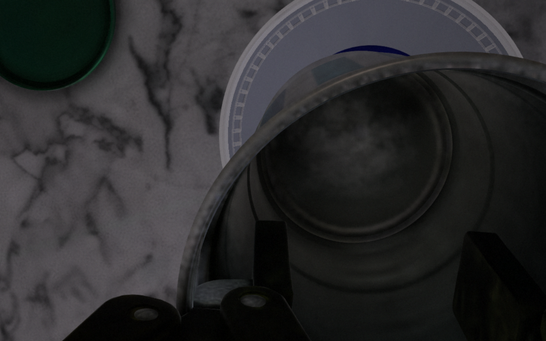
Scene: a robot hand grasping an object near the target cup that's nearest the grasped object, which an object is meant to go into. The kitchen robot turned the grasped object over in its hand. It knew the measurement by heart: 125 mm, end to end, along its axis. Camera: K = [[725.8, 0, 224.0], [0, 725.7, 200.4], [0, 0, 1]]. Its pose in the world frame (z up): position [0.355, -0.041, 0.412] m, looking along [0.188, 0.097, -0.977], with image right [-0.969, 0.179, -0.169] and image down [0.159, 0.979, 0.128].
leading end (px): [355, 150]
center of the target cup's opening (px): [374, 136]
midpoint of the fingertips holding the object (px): [367, 261]
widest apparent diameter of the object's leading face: 193 px
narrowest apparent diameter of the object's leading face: 183 px
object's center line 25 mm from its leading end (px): [365, 171]
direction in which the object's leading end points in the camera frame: [0.04, -0.33, 0.94]

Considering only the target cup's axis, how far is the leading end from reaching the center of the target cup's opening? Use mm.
Can't tell exactly from nearly end-on: about 0 to 28 mm. A side view would settle it.
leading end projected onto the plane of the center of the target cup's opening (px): [354, 146]

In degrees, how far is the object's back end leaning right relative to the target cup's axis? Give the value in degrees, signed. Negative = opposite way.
+7

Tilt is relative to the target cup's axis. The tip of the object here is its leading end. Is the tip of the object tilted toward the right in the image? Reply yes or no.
no

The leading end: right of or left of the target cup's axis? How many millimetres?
left, 7.0 mm

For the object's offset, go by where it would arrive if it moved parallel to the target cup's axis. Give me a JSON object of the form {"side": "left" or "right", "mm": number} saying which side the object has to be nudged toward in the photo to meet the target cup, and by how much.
{"side": "right", "mm": 7.0}

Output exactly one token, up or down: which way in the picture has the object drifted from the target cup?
down

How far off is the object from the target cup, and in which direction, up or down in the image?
4.0 mm down

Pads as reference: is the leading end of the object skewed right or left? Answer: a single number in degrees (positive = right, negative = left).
+1

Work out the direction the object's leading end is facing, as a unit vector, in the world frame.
[0.09, -0.22, -0.97]

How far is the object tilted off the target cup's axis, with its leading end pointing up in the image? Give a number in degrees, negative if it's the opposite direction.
+12

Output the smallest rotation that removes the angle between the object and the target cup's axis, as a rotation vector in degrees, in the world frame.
[13, 5, 0]
